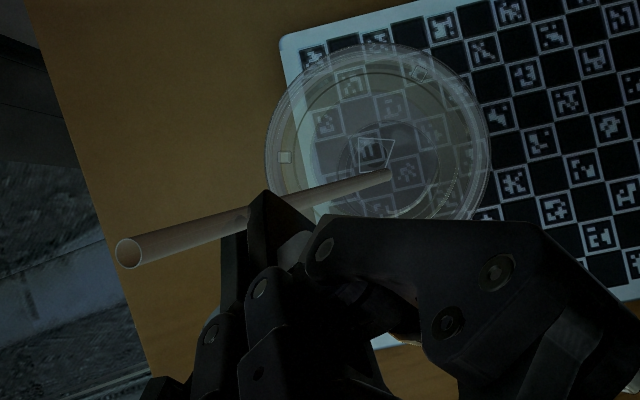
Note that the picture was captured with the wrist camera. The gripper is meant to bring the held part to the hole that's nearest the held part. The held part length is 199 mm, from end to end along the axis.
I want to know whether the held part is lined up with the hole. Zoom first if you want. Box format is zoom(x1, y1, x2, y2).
zoom(320, 100, 450, 230)
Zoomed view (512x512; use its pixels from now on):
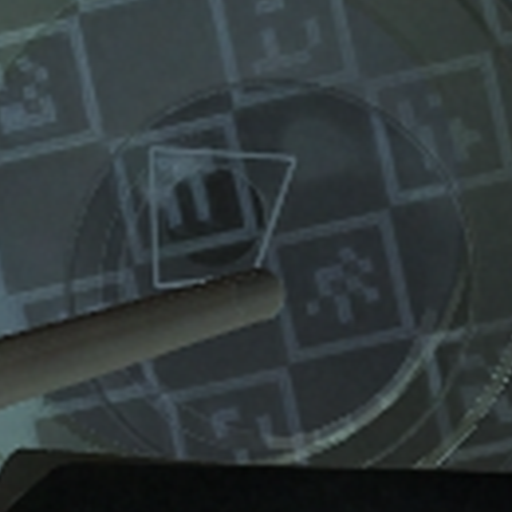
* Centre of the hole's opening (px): (214, 203)
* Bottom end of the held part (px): (258, 293)
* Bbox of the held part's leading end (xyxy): [232, 266, 284, 320]
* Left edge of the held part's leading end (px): (232, 293)
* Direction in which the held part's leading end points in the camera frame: [0.33, -0.11, 0.94]
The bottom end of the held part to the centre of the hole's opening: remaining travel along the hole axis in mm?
Unclear when looking along the axis: roughly 0 to 25 mm. A look from the side would settle it.
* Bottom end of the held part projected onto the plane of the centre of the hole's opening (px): (260, 294)
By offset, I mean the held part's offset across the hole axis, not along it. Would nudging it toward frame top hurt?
No
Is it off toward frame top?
No
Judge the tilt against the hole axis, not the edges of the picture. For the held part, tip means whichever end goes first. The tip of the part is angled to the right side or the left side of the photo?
It is angled to the right side.
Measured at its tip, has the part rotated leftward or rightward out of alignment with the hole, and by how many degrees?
Rightward, 10°
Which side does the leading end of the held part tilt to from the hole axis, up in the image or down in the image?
Up
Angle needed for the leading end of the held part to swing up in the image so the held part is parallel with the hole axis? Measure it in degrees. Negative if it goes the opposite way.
-6
